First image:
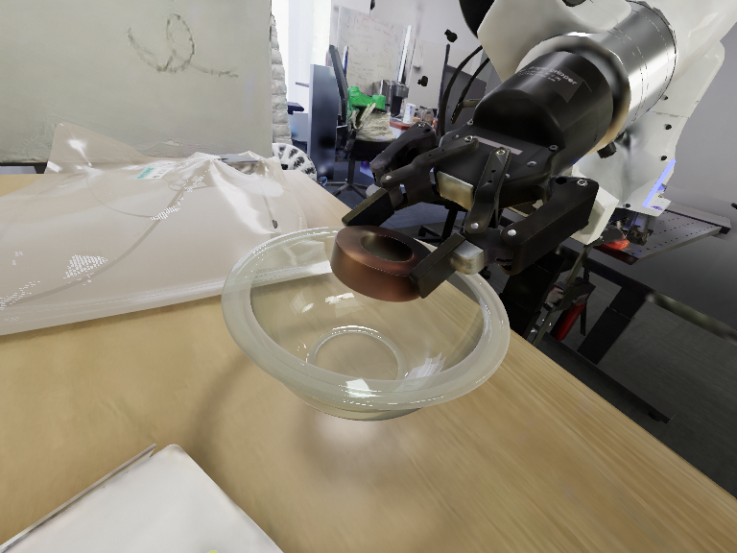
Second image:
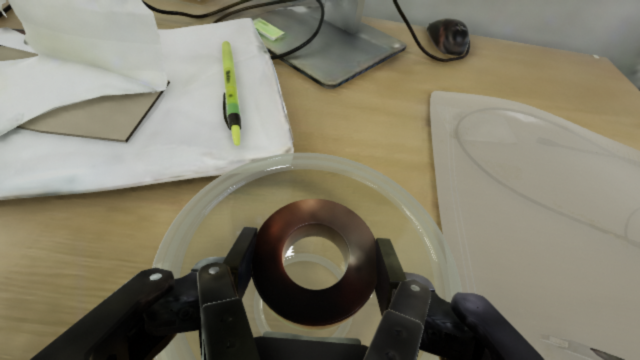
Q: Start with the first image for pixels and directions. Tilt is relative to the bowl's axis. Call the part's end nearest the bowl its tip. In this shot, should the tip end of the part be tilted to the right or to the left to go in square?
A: It should be tilted to the right.
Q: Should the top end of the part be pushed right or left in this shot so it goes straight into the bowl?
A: Left.
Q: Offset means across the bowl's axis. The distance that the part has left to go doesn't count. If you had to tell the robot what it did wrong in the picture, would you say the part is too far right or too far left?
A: I'd say it's too far right.
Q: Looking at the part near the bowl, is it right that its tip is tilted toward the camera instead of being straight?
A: Yes
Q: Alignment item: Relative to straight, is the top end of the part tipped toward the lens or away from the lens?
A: The top end is tipped 3° away from the lens.
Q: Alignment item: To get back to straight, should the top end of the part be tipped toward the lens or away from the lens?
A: The top end should be tipped 3° toward the lens.
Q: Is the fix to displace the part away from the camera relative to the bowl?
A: No
